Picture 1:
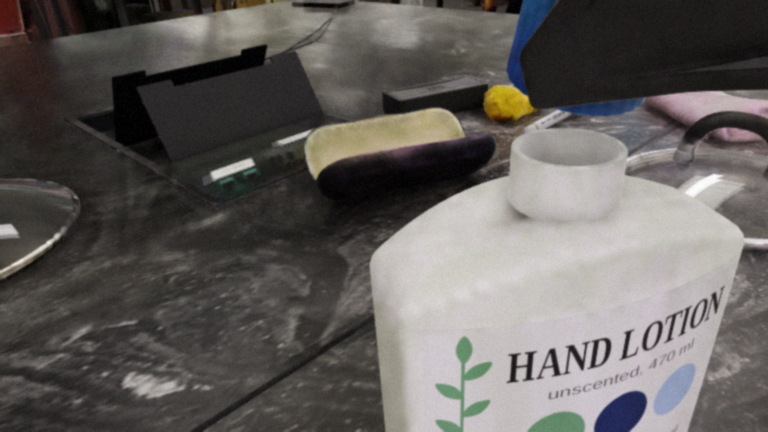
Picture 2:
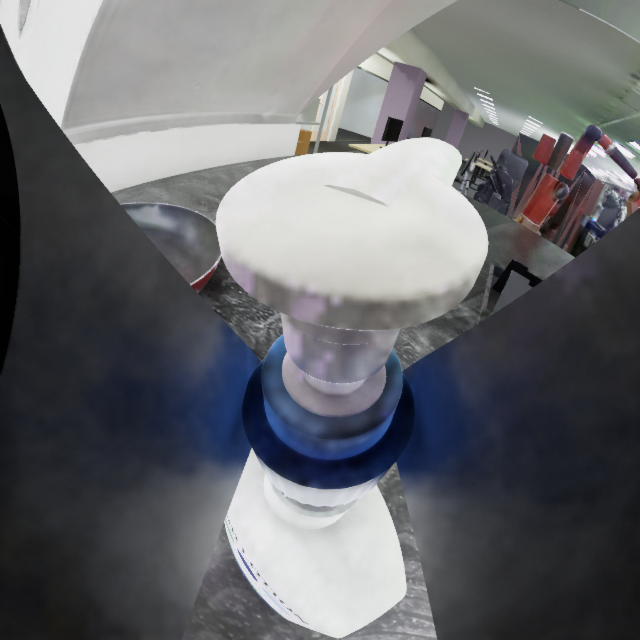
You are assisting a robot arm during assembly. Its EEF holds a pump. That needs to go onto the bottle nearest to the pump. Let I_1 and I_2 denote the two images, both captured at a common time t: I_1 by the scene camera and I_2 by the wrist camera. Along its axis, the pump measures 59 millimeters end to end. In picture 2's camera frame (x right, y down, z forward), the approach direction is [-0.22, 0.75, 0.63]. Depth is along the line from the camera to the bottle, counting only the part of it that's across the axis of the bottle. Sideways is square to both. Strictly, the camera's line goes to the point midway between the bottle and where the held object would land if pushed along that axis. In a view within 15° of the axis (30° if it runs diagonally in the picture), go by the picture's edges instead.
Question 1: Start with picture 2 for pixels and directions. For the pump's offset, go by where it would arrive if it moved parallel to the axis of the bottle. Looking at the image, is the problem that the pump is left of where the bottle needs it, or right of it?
It's left of it.

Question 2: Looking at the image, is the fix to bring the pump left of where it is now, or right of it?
The fix is to bring it right.

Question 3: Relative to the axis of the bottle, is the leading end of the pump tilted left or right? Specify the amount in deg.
6° right

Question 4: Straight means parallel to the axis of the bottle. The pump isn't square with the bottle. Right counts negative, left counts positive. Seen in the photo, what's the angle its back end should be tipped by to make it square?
-6°

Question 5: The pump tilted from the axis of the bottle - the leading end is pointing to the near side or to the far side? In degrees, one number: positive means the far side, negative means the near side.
13

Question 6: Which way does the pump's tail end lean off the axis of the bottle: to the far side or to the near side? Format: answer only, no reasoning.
near side
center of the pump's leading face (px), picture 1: (574, 82)
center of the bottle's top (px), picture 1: (568, 146)
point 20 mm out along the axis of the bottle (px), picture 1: (577, 60)
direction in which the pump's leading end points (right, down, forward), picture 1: [-0.07, 0.76, 0.65]
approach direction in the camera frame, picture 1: [0.05, 0.88, 0.47]
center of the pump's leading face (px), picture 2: (325, 441)
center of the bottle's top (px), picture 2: (317, 470)
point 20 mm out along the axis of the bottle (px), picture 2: (337, 434)
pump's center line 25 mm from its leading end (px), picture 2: (332, 389)
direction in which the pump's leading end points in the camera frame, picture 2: [-0.03, 0.65, 0.76]
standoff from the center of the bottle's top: 0.016 m
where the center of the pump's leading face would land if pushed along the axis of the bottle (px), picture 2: (311, 469)
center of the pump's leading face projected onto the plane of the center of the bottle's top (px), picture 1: (567, 148)

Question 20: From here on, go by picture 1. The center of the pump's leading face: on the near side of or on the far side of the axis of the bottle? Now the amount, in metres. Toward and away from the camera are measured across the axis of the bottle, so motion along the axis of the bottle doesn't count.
0.002 m to the near side

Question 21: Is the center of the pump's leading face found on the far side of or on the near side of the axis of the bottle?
near side
